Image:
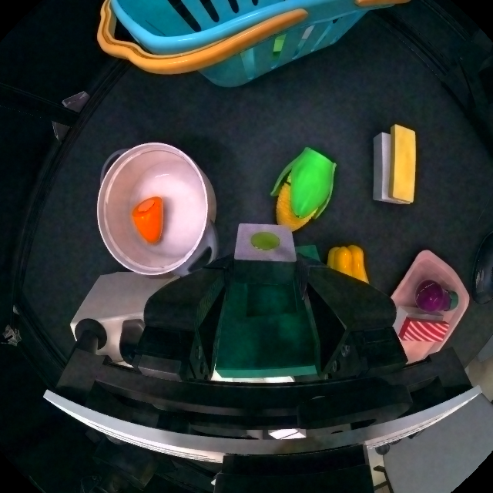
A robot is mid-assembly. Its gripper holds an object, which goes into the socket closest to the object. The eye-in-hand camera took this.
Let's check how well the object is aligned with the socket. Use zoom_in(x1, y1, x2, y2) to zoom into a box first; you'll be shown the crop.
zoom_in(180, 220, 320, 360)
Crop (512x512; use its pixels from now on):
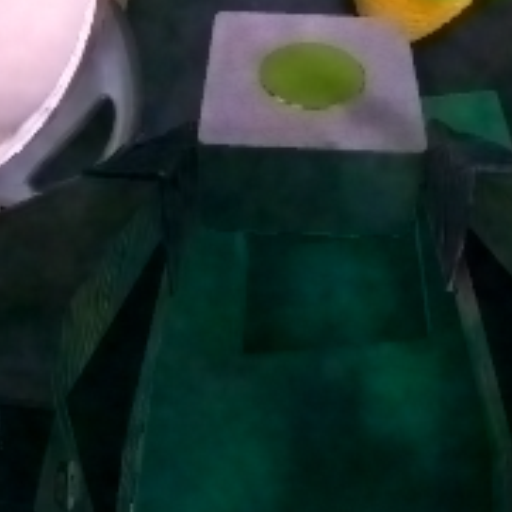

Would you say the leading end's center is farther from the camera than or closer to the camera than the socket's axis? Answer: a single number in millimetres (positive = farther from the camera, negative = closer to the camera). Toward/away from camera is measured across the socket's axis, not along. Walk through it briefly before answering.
Leading end at [305, 161], socket at [327, 268]
Gap along the axis ≈ 18.7 mm
Pushed straight in, it lands at [316, 228]
Its miss has a component of 41.4 px farther from the camera
Scale that way ≈ 3.69 px/mm
Offset = 41.4 / 3.69 = 11.2 mm
Answer: 11.2

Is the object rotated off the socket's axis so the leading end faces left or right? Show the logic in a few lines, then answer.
Leading end at [305, 161]
20 mm back along its center line: [311, 79]
If it were straight, that would be at [290, 77]
The difference has a component of 21.0 px right
At about 5.75 px/mm, that's 21.0 / 5.75 = 3.7 mm
Its rear end leans asin(3.7 / 20) = 11° that way, so its leading end points left
Answer: left

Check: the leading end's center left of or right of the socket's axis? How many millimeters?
0.7 mm left

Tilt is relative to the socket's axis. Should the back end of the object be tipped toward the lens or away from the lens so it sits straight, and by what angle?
Away from the lens, 4°

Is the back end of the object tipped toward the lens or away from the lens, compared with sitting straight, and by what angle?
Toward the lens, 4°

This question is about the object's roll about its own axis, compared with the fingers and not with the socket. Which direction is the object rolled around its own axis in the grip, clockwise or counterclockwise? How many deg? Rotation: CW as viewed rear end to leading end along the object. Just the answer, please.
1° clockwise

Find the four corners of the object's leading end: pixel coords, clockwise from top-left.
[216, 95], [392, 102], [409, 239], [199, 231]

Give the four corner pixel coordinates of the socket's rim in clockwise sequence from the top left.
[238, 209], [413, 191], [432, 338], [226, 354]

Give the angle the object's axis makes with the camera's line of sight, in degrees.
46

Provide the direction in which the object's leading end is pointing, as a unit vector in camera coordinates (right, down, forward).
[-0.01, 0.77, 0.64]

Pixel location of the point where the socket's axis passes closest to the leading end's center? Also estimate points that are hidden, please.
[315, 202]

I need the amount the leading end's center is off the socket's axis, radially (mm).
11.2
